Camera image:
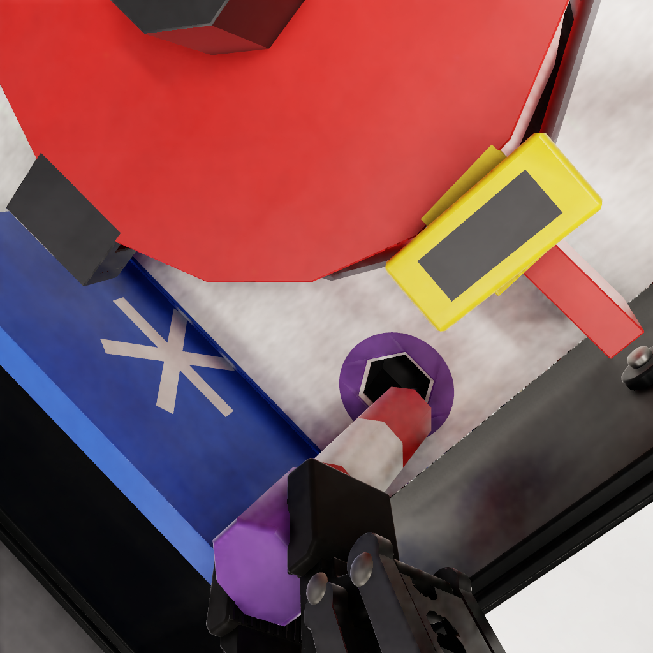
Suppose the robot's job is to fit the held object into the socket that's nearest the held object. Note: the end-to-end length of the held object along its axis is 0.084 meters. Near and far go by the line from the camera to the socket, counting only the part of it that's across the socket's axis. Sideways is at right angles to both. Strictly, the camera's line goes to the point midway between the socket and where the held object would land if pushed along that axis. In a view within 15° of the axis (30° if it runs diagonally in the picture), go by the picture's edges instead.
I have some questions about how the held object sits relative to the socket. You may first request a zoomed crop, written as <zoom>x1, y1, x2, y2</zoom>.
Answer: <zoom>290, 290, 510, 510</zoom>
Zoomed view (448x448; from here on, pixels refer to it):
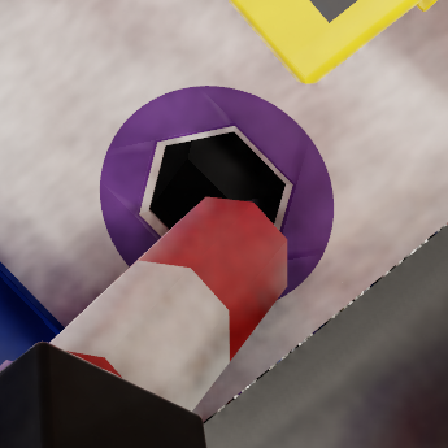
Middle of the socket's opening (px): [213, 201]
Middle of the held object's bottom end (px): [251, 231]
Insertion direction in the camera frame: [0.30, -0.24, 0.93]
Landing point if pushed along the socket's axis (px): [253, 228]
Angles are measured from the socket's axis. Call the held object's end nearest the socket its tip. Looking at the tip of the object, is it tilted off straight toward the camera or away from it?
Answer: Toward
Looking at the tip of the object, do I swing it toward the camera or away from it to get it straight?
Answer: Away
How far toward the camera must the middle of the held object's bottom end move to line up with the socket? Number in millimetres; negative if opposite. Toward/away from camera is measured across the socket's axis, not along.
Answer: +1
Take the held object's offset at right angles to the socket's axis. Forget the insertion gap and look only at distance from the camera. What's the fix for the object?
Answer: Move it toward the camera.
